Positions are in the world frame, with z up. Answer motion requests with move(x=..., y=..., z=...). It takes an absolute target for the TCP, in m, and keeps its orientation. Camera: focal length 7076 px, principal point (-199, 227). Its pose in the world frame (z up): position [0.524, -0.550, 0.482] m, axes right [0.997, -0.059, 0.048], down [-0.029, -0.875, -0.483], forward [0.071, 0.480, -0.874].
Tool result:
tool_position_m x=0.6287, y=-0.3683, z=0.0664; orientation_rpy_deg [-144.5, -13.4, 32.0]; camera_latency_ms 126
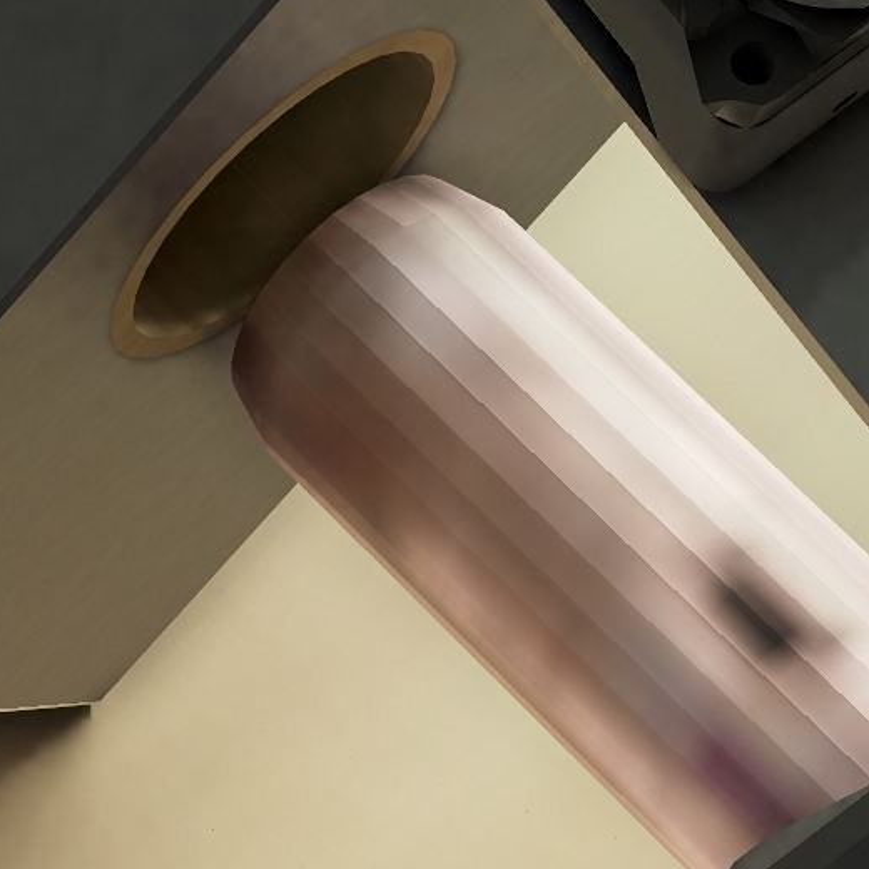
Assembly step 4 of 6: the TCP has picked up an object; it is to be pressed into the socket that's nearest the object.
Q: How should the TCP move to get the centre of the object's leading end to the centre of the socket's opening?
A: move(x=0.6225, y=-0.3707, z=0.0845)
